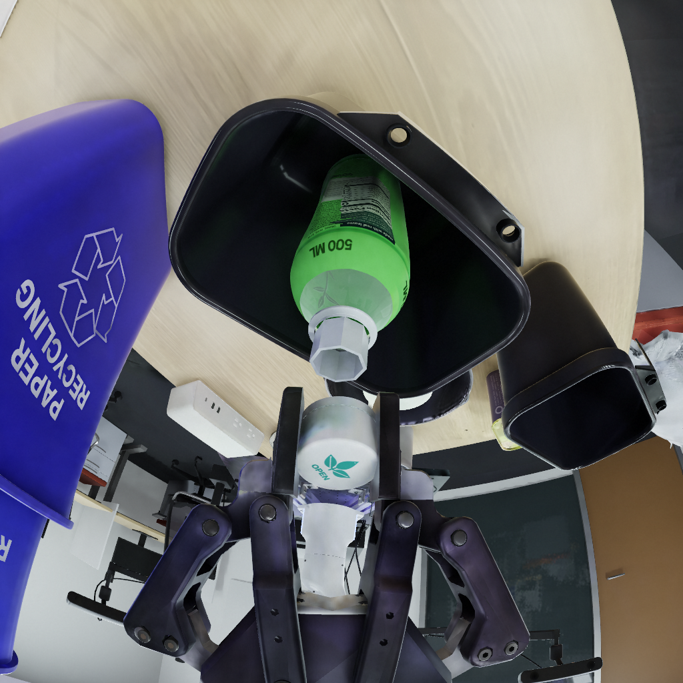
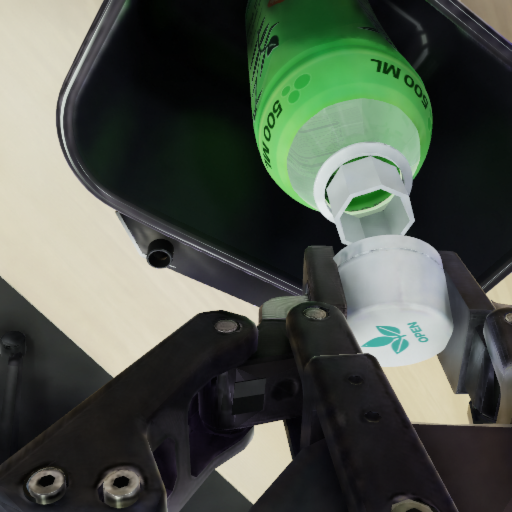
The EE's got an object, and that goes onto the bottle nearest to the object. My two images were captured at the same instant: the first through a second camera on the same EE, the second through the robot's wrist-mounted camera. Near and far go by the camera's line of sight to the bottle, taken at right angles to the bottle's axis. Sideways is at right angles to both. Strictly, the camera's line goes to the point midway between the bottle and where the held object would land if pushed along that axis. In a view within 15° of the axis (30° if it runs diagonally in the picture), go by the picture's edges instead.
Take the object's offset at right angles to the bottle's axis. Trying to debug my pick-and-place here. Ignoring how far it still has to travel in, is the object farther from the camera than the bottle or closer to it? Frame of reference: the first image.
Farther
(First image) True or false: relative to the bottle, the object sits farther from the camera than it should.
True
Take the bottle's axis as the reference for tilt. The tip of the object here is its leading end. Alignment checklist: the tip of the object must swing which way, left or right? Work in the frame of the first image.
right
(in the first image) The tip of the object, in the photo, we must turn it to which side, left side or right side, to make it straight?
right
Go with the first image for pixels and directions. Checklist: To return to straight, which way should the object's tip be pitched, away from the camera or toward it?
The tip should be pitched 14° toward the camera.
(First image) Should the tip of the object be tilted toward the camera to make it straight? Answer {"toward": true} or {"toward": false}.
{"toward": true}
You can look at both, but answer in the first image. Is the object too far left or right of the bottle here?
right
